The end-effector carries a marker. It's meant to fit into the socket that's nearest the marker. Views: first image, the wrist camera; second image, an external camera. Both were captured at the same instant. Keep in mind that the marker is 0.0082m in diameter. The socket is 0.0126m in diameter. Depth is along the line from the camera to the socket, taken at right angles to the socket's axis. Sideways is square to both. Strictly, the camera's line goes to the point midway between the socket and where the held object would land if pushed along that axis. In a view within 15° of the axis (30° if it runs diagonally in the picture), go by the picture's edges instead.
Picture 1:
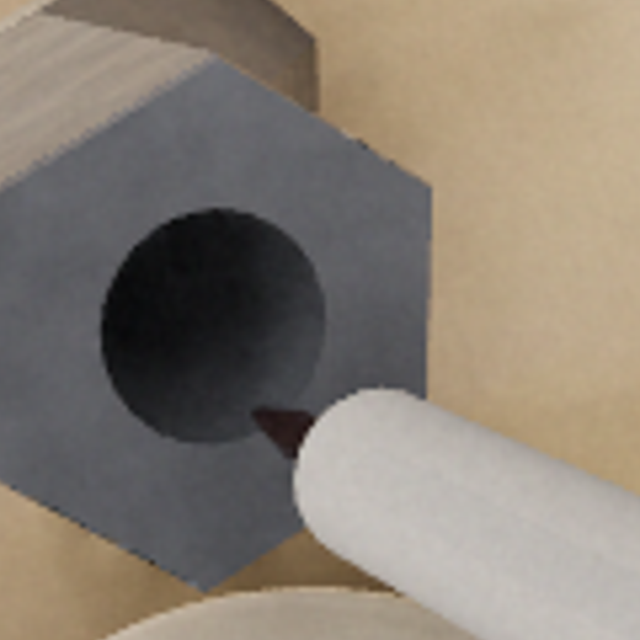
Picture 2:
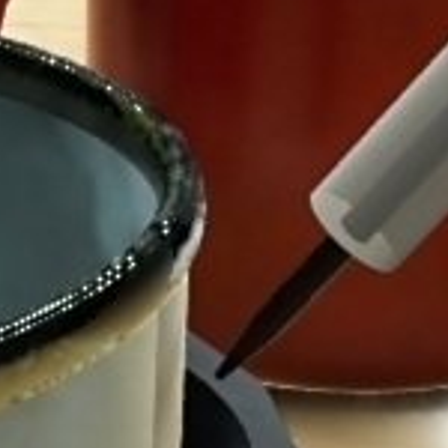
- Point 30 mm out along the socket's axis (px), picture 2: (441, 140)
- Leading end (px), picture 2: (217, 377)
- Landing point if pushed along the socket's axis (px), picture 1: (223, 396)
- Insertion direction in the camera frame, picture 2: [-0.63, 0.67, 0.39]
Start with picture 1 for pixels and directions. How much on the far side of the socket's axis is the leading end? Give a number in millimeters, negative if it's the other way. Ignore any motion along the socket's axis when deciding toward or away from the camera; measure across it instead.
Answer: 2.2
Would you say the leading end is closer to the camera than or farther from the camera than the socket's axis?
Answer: Farther
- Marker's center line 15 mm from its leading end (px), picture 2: (345, 240)
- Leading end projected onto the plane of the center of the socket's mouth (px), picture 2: (173, 425)
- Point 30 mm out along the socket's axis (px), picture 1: (439, 431)
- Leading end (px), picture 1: (259, 414)
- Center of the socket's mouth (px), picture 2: (189, 412)
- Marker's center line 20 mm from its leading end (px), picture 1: (410, 492)
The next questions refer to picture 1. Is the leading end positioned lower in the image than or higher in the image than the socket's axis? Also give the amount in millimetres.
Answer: 3.0 mm lower
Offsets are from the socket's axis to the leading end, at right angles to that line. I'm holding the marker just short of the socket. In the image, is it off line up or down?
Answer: down
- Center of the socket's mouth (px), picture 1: (214, 327)
